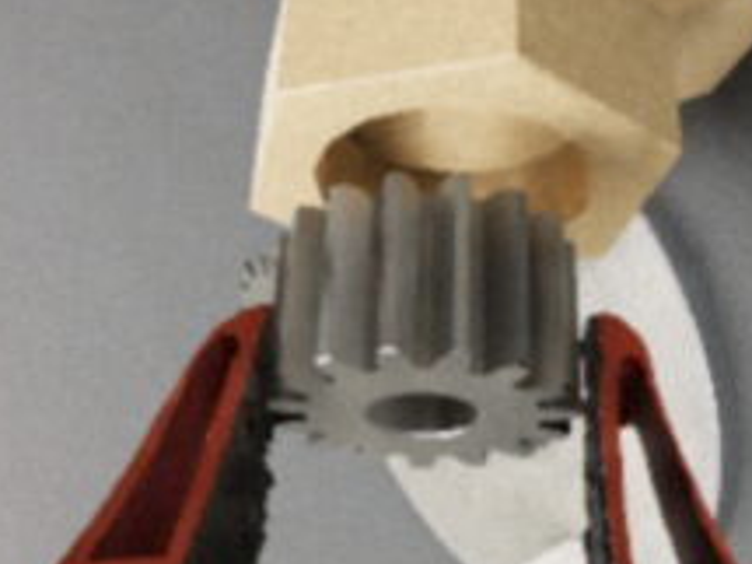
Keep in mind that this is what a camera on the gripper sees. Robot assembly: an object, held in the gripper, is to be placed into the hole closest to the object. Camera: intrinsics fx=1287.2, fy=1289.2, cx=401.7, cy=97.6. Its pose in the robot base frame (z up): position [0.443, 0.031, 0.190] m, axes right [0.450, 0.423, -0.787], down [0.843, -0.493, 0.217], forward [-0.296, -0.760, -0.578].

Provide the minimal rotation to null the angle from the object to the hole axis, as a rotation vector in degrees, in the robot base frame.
[1, 0, -1]
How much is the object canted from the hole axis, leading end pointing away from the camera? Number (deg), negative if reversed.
+1
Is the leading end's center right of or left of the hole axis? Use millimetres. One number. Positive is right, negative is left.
-4
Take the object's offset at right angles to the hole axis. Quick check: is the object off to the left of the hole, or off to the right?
It's off to the left.
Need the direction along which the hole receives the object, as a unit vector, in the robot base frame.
[-0.84, 0.00, -0.54]
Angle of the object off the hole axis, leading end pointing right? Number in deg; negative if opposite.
0
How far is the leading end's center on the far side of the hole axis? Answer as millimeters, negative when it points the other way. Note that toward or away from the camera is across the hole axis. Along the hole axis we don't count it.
-4
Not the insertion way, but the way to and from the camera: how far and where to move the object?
4 mm farther from the camera
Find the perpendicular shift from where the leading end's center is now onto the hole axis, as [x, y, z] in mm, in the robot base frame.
[2.9, -2.3, -4.6]
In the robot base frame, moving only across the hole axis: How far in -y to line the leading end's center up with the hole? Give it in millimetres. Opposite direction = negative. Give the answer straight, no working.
+2
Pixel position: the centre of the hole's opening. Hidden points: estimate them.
(455, 184)
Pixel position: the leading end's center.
(427, 247)
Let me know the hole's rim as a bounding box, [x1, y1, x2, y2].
[314, 106, 598, 249]
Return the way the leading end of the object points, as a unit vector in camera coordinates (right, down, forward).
[0.04, -0.82, 0.57]
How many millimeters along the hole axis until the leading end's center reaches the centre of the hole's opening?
13 mm
